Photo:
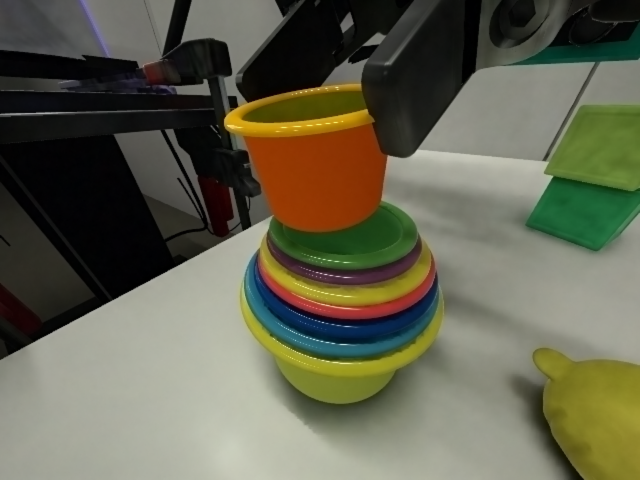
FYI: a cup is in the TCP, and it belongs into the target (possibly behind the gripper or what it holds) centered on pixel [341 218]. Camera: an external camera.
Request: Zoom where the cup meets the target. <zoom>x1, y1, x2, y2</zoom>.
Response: <zoom>160, 10, 470, 320</zoom>
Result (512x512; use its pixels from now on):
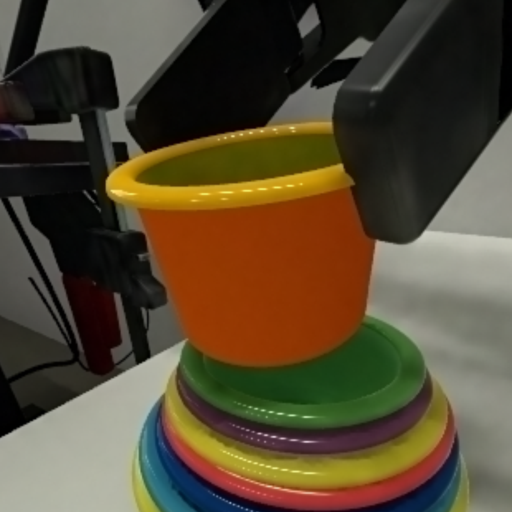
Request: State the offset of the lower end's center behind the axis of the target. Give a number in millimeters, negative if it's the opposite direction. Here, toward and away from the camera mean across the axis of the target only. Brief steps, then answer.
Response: Lower end at [273, 316], target at [300, 343]
Gap along the axis ≈ 4.5 mm
Pushed straight in, it lands at [273, 334]
Its miss has a component of 8.7 px away from the viewer
Scale that way ≈ 1.86 px/mm
Offset = 8.7 / 1.86 = 4.7 mm
Answer: 4.7
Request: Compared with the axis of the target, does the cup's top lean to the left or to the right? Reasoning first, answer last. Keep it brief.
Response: Lower end at [273, 316]
30 mm back along its center line: [257, 174]
If it were straight, that would be at [274, 169]
The difference has a component of 15.8 px to the left
At about 5.39 px/mm, that's 15.8 / 5.39 = 2.9 mm
Its top leans asin(2.9 / 30) = 6° that way, so its lower end points to the right
Answer: left
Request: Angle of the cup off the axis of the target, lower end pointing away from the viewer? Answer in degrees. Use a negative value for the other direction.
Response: 10
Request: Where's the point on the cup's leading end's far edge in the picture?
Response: [275, 277]
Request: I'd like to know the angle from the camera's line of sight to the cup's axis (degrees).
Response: 58°
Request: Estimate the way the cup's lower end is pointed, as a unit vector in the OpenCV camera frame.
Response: [0.11, 0.74, 0.67]
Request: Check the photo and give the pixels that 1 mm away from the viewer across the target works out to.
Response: 2.0
